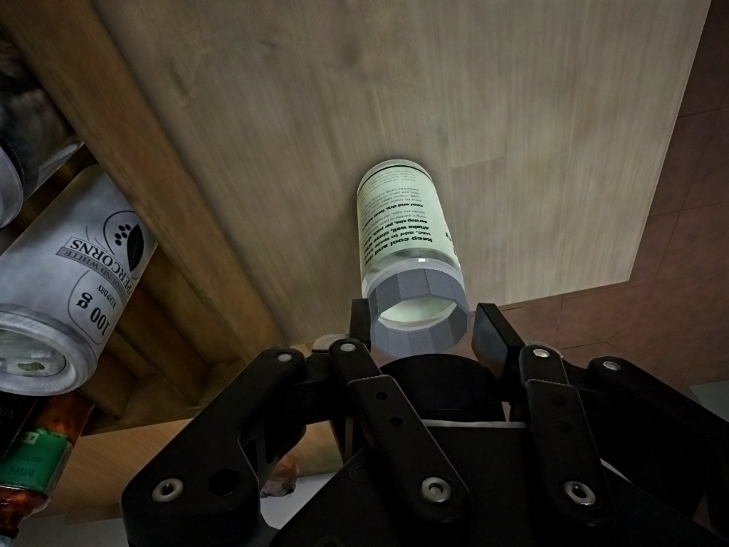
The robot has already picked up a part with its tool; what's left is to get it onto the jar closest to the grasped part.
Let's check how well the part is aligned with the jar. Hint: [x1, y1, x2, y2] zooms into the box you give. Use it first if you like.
[300, 280, 550, 530]
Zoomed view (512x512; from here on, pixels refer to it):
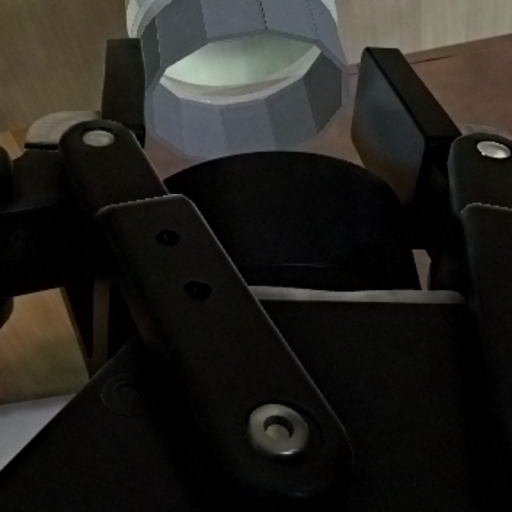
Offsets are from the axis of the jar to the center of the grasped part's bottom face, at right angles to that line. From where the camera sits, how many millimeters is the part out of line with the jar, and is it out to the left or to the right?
1.7 mm, to the left
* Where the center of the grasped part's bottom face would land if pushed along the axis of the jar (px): (238, 103)
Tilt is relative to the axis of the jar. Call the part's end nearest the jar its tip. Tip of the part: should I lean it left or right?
Left.
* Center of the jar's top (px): (246, 102)
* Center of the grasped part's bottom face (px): (262, 229)
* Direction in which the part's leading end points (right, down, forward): [0.01, -0.70, 0.72]
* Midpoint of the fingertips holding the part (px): (245, 83)
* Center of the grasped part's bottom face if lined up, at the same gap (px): (272, 228)
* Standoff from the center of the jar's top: 28.8 mm
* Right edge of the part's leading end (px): (403, 214)
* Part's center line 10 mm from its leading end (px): (268, 283)
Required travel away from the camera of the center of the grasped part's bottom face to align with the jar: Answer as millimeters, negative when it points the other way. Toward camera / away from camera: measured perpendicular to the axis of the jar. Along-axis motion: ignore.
0.4
